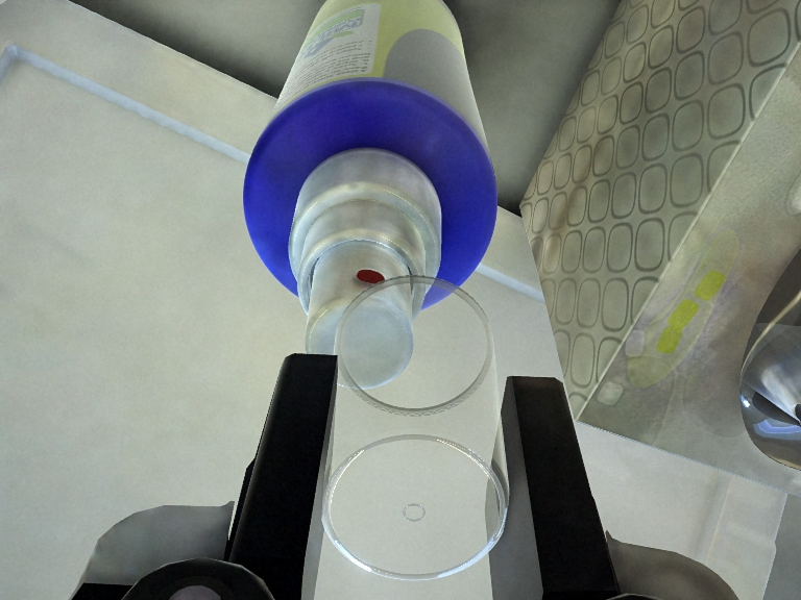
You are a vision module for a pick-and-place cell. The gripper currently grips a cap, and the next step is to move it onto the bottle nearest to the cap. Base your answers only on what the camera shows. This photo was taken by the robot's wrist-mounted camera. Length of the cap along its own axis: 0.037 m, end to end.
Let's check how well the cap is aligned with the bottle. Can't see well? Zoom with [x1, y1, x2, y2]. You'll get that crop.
[230, 230, 600, 600]
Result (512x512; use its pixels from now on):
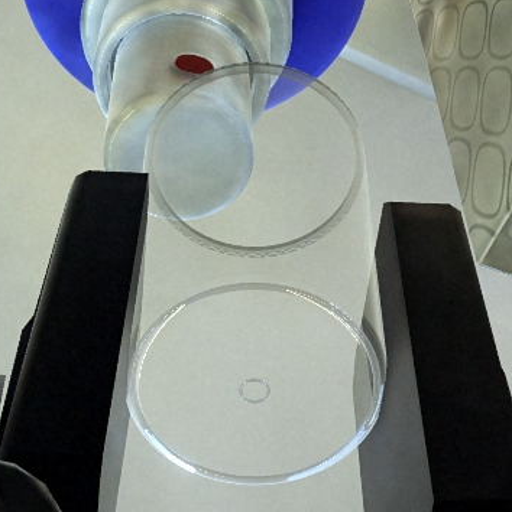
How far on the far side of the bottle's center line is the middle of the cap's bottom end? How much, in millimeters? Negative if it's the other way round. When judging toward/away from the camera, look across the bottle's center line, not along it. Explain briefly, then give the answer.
Leading end at (254,161), bottle at (177,161)
Gap along the axis ≈ 0.9 mm
Pushed straight on, it lands at (254,157)
Its miss has a component of 7.4 px closer to the camera
Scale that way ≈ 8.13 px/mm
Offset = 7.4 / 8.13 = 0.9 mm
Final answer: -0.9
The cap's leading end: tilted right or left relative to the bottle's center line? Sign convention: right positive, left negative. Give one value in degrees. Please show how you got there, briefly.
Leading end at (254,161)
30 mm back along its center line: (254,337)
If it were straight, that would be at (256,344)
The difference has a component of 2.6 px left
At about 11.98 px/mm, that's 2.6 / 11.98 = 0.2 mm
Its rear end leans asin(0.2 / 30) = 0° that way
Final answer: 0
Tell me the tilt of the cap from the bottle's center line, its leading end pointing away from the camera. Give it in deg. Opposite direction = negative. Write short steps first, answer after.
If it were straight, the cap would be seen about 31° from end-on
It's seen about 29° from end-on
Its rear end leans 31 - 29 = 2° closer to the camera, so its leading end points farther from the camera
Final answer: 2
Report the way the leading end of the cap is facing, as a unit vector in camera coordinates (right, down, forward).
[0.01, -0.44, 0.90]
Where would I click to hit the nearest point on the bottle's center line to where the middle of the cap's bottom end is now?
(177,165)
